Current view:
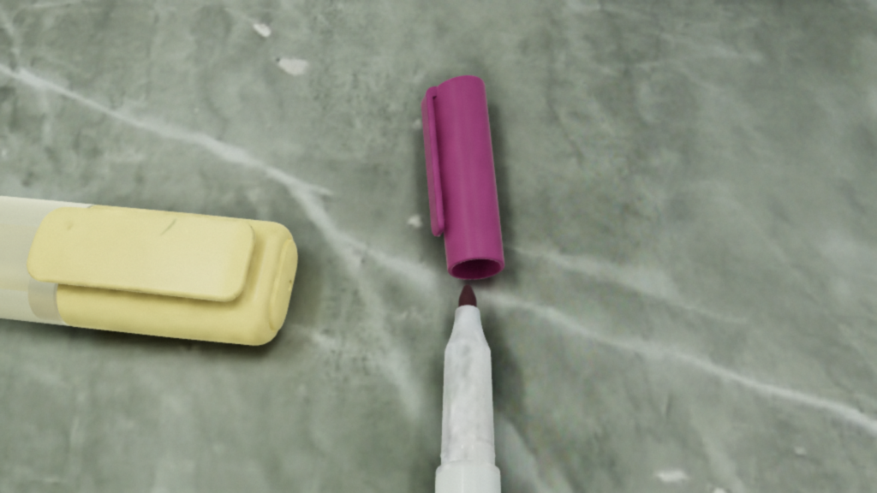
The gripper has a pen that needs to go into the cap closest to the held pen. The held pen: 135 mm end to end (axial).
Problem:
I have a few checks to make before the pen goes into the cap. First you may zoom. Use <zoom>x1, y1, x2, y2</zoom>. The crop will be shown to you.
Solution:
<zoom>380, 190, 610, 420</zoom>
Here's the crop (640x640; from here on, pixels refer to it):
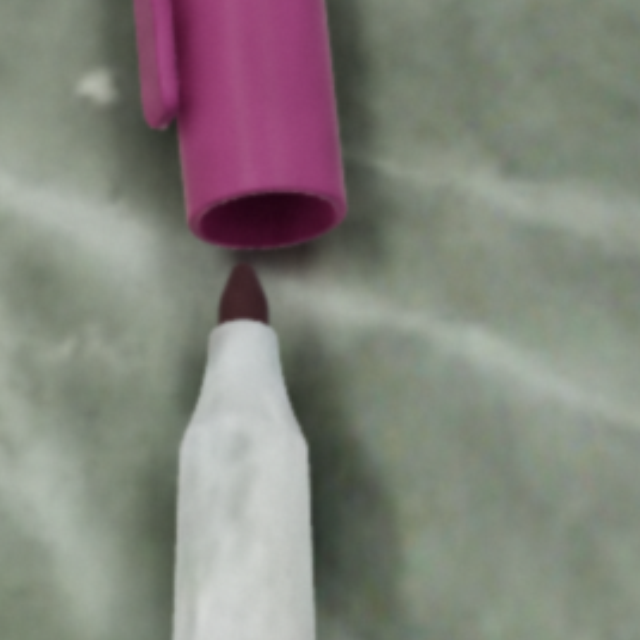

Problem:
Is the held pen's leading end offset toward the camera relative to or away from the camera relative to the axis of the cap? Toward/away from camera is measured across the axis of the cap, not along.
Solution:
Toward

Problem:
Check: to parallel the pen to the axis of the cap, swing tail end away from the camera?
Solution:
Yes
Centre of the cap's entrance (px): (267, 220)
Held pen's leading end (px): (243, 265)
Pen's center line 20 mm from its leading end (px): (243, 539)
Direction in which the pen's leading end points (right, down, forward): [0.02, -0.79, 0.61]

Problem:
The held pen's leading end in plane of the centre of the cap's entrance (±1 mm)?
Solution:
No
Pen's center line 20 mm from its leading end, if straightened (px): (273, 566)
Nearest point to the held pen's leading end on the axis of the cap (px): (274, 281)
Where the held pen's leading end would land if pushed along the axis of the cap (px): (237, 203)
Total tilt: 14°
